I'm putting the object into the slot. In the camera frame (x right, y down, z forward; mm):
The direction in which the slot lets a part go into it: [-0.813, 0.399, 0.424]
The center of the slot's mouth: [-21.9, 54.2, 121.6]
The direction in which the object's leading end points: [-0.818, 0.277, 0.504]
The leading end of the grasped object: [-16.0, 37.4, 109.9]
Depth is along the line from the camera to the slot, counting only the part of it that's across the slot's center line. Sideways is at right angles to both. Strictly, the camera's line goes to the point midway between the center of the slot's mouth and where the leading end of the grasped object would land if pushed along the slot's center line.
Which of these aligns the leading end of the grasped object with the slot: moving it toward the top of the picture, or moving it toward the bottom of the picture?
Down
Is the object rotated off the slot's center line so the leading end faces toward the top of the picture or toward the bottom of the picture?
Up
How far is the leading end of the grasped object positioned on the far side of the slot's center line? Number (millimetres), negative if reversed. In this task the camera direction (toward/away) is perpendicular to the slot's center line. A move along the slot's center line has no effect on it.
-9.1
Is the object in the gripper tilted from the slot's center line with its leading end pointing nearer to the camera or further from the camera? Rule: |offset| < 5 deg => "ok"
ok
